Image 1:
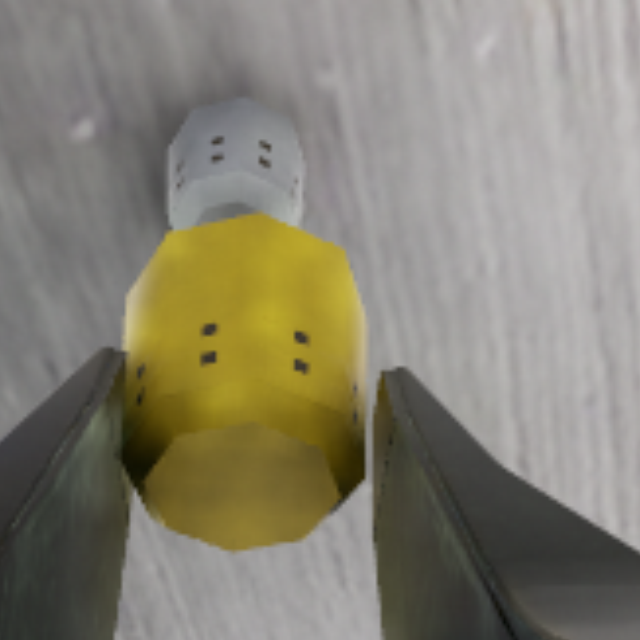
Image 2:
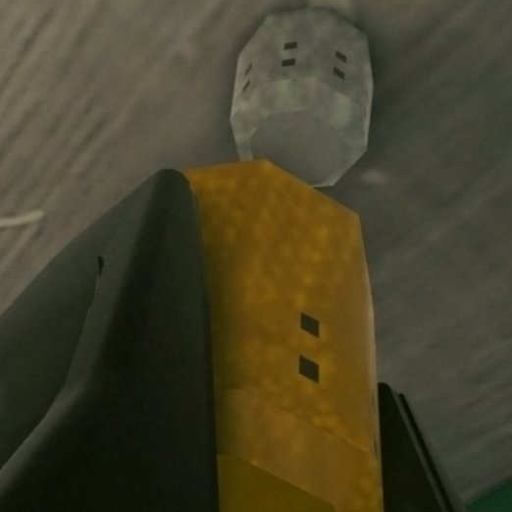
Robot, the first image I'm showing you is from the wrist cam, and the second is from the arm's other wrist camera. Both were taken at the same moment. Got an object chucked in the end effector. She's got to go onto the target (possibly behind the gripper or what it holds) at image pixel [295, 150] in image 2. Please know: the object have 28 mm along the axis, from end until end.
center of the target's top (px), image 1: [233, 238]
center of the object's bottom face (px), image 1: [247, 305]
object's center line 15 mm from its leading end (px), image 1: [244, 398]
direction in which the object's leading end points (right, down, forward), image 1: [-0.03, -0.63, 0.77]
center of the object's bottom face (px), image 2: [236, 270]
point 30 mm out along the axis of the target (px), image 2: [272, 344]
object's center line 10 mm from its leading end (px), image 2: [228, 345]
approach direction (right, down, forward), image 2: [0.19, -0.57, 0.80]
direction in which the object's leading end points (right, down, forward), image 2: [0.13, -0.54, 0.83]
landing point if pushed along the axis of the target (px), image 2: [258, 156]
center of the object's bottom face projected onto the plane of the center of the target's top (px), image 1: [249, 210]
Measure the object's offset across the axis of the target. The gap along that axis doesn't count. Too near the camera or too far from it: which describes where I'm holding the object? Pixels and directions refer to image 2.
Too far from it.
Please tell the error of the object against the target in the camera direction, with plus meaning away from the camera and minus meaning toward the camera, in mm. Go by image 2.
+1.7 mm
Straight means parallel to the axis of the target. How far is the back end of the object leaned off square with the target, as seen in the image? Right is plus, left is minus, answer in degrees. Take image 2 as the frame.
3°
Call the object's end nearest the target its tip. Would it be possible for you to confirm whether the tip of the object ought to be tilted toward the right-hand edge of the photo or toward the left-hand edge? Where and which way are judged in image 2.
It ought to be tilted toward the right-hand edge.
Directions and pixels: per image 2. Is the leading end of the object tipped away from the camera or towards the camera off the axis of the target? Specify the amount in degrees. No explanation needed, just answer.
3° away
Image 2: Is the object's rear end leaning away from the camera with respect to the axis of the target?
no
